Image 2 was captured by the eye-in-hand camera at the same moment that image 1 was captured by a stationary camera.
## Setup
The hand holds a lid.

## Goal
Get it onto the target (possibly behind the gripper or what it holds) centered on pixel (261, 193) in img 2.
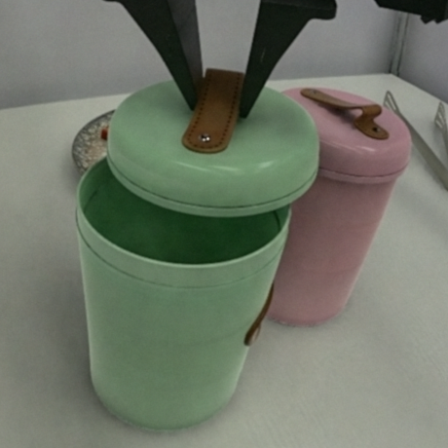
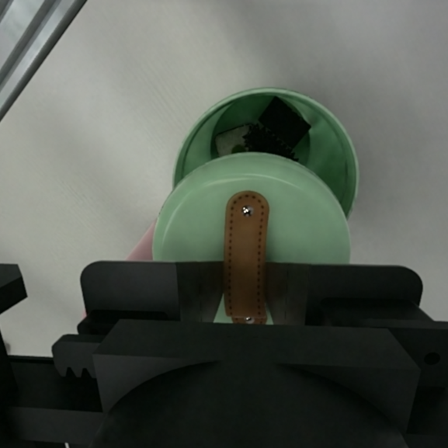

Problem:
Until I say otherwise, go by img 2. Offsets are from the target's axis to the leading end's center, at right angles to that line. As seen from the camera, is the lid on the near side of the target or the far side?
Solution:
far

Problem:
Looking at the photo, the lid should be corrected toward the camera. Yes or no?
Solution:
Yes

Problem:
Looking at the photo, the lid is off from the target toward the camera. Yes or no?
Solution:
No

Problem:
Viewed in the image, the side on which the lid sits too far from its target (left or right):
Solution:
Left

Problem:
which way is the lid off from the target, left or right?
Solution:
left

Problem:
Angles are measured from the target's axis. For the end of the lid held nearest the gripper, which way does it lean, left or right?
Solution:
right

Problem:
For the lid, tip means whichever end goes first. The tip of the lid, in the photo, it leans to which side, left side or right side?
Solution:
left

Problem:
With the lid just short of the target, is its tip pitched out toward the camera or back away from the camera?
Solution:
Back away from the camera
